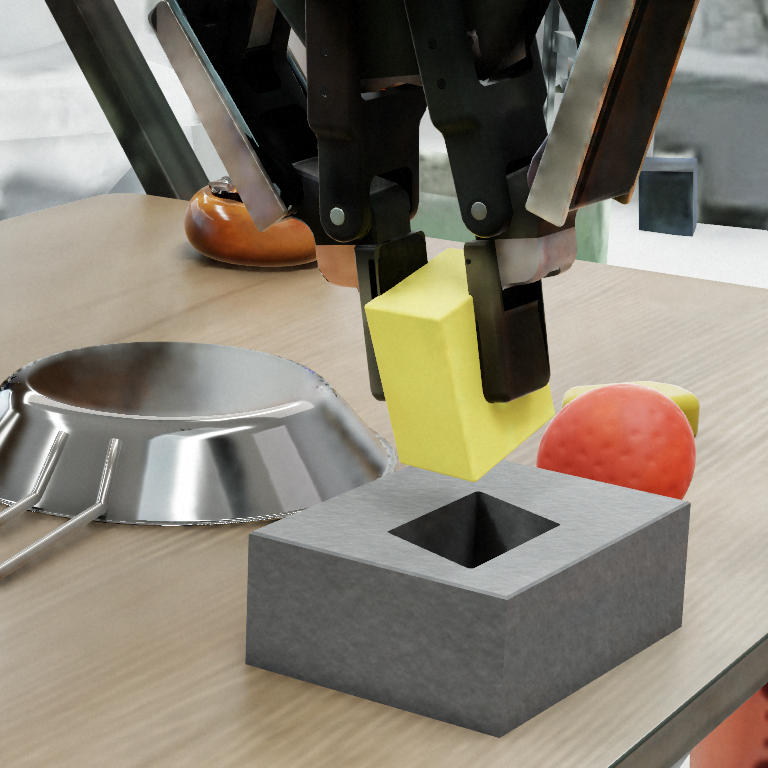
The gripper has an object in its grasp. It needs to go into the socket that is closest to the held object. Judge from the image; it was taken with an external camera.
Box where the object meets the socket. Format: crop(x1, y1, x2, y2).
crop(320, 220, 720, 620)
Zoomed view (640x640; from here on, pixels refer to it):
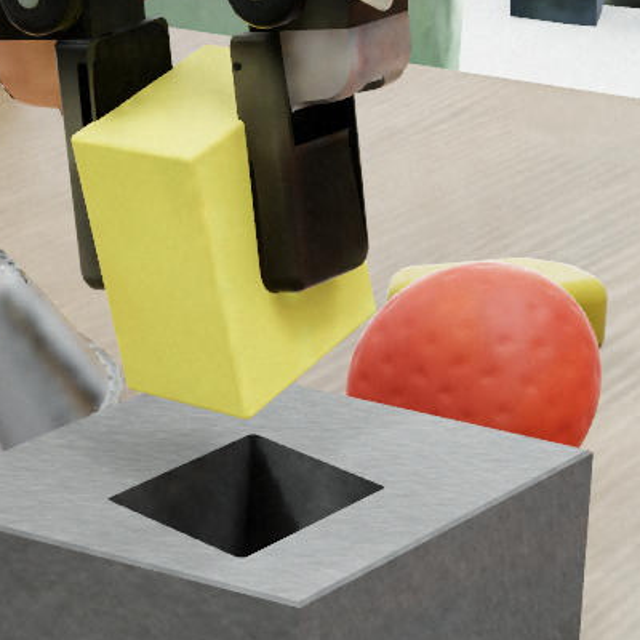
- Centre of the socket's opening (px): (247, 493)
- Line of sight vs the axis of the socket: 71°
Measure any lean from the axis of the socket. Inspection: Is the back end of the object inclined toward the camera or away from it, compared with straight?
The back end is inclined 5° toward the camera.
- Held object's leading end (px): (253, 351)
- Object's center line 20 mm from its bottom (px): (226, 227)
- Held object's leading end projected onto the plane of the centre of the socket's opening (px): (247, 481)
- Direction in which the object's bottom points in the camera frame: [0.21, 0.92, 0.32]
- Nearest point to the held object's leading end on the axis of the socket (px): (254, 362)
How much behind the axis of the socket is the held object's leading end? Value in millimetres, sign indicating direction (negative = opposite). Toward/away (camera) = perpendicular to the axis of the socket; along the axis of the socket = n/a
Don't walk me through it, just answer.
5.7
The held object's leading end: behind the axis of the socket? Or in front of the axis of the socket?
Behind
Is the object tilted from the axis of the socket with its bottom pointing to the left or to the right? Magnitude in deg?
14° right
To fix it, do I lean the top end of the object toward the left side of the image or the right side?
Right side
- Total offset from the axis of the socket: 5.7 mm
